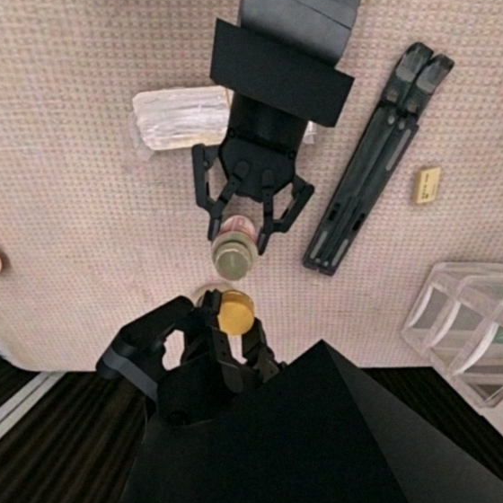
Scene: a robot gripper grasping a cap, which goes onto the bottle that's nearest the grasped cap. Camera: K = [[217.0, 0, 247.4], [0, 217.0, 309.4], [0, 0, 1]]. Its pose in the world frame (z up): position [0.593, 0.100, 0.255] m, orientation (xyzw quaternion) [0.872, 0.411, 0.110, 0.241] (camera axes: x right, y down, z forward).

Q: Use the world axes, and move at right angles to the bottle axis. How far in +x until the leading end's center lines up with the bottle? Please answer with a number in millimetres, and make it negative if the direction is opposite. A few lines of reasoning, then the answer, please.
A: Move right ≈ -7.3 mm, along [0.76, 0.65, 0.00]
Move away from the camera ≈ -30.0 mm, along [0.65, -0.76, 0.00]
x: -7.3 × 0.76 + -30.0 × 0.65 = -25.0 mm
Answer: -25.0
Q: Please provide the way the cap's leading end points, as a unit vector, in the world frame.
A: [-0.06, 0.08, -0.99]
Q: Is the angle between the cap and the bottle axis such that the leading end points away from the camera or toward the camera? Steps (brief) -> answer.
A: If it were straight, the cap would be seen about 31° from end-on
It's seen about 36° from end-on
Its rear end leans 36 - 31 = 5° away from the camera, so its leading end points toward the camera
Answer: Toward
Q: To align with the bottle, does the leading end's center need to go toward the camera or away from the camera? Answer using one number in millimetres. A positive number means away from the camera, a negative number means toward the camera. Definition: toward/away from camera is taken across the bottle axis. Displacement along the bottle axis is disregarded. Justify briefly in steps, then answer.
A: Leading end at (233, 308), bottle at (232, 266)
Gap along the axis ≈ 28.2 mm
Pushed straight on, it lands at (235, 294)
Its miss has a component of 27.3 px away from the camera
Scale that way ≈ 0.91 px/mm
Offset = 27.3 / 0.91 = 30.0 mm
Answer: -30.0
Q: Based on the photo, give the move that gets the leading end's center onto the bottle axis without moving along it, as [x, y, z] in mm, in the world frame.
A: [-25.0, 18.2, 0.0]
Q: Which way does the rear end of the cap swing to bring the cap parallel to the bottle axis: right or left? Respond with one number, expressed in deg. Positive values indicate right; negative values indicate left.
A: 0
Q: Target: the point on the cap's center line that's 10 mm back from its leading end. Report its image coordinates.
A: (232, 314)
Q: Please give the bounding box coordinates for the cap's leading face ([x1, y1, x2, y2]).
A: [212, 290, 254, 324]
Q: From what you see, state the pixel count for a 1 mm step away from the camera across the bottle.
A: 1.0
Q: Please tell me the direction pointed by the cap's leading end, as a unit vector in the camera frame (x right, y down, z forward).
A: [0.03, -0.59, 0.80]
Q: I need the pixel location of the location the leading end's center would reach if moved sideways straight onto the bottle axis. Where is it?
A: (230, 277)
